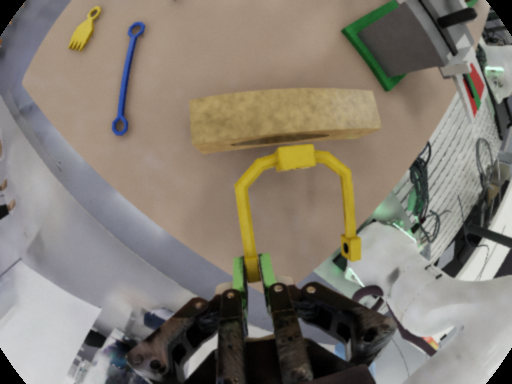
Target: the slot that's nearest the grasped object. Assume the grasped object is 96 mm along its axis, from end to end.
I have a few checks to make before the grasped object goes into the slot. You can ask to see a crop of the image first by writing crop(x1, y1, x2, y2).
crop(180, 60, 430, 310)
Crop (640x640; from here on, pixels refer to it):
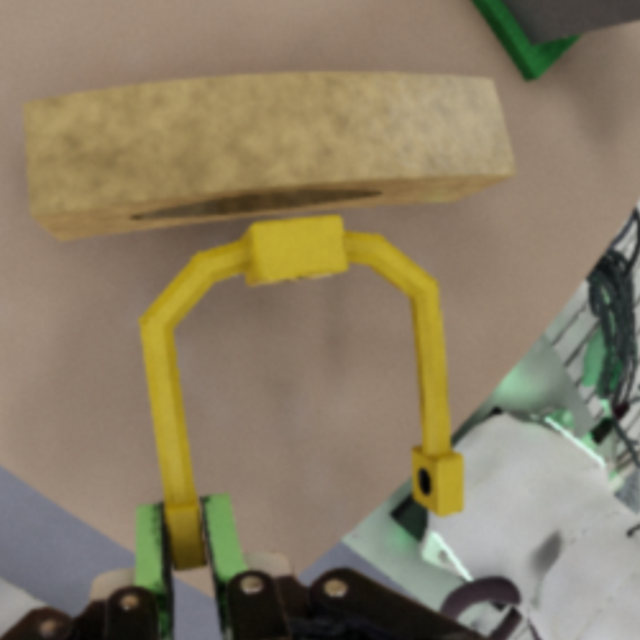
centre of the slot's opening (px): (261, 203)
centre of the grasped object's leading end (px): (287, 225)
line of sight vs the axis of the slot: 78°
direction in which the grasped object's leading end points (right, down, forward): [-0.13, -0.99, -0.04]
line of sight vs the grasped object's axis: 82°
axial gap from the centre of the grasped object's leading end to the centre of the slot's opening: 1.0 cm
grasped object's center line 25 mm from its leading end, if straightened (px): (299, 309)
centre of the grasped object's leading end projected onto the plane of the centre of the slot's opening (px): (282, 191)
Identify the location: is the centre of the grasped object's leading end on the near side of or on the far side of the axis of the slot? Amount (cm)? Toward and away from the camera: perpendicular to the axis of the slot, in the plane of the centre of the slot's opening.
Can't tell exactly from this view: somewhere between 1.8 cm to the near side and 0.2 cm to the near side. I'd look again from closer, or from another side.
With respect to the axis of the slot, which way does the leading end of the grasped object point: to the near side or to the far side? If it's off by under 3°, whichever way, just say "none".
none
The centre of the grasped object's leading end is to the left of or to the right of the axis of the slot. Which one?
right
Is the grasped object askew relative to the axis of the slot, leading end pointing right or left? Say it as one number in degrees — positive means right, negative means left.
0
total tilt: 1°
